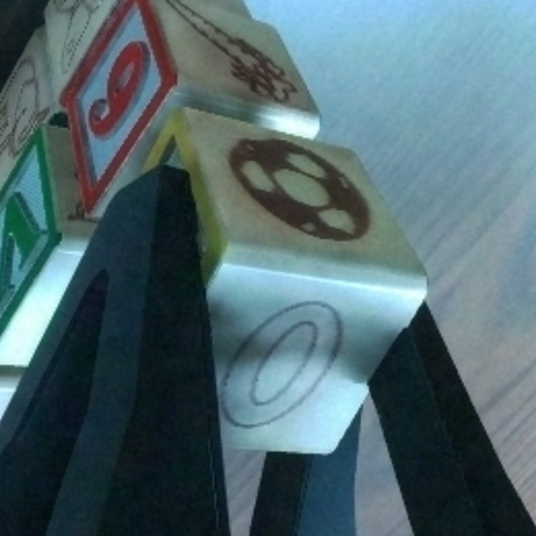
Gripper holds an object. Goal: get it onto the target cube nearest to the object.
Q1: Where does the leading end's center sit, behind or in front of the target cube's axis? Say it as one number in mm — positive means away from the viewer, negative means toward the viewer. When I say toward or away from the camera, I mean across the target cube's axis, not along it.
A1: -4.1
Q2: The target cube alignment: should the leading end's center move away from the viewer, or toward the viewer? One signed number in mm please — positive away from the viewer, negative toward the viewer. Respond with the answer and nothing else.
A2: 4.1
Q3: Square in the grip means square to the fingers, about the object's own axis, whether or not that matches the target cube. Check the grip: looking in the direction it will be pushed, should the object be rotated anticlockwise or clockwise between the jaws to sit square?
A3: It should be rotated clockwise between the jaws.
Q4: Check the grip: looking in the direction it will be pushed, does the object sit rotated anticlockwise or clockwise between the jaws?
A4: It sits rotated anticlockwise between the jaws.
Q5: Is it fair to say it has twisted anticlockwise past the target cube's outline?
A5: Yes
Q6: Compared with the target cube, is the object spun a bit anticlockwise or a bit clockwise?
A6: anticlockwise
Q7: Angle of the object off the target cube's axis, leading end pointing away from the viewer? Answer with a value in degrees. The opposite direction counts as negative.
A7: 7
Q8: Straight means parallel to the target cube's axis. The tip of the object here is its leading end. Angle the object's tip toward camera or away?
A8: toward
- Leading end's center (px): (224, 204)
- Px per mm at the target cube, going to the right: 6.2
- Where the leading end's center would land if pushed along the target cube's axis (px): (206, 152)
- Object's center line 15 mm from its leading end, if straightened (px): (253, 284)
